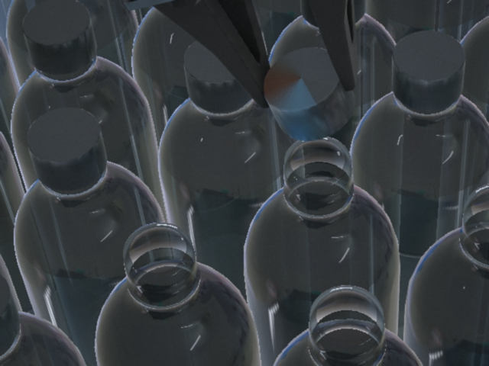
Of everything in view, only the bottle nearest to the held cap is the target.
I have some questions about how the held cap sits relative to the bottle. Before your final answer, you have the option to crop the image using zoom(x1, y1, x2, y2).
zoom(190, 30, 390, 230)
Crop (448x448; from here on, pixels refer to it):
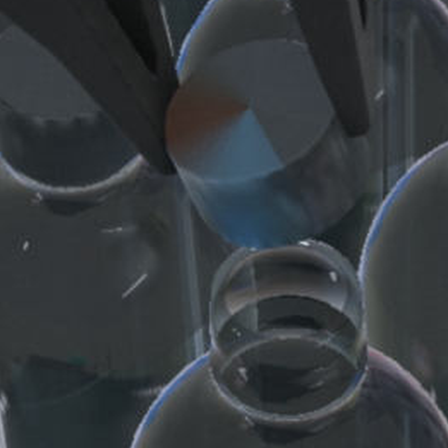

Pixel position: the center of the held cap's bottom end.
(283,176)

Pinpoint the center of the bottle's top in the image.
(285,291)

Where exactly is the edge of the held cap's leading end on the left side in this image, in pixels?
(196,195)

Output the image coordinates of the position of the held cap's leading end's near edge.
(287,246)

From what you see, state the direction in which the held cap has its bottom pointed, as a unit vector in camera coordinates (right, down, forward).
[0.33, 0.57, 0.75]

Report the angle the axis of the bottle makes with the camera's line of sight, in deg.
41°

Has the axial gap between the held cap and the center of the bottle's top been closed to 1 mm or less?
no

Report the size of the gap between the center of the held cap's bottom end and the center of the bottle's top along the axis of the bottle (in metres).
0.0299 m

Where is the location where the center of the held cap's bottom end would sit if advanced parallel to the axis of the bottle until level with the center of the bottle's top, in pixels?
(288,302)

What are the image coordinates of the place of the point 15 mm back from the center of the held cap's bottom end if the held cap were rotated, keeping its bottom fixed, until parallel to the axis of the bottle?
(280,108)

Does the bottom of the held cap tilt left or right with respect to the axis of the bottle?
right

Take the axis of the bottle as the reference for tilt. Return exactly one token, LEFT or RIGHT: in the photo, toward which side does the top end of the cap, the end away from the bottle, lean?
LEFT

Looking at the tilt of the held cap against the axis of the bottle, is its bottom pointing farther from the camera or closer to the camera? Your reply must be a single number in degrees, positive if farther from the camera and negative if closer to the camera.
3

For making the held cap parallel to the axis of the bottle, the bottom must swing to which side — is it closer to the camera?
yes

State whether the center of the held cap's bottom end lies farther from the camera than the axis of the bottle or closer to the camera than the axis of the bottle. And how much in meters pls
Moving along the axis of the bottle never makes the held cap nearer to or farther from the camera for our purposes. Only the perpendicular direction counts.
closer, 0.0024 m

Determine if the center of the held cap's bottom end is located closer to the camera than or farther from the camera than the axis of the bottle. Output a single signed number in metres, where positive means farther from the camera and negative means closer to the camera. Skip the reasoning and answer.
-0.0024
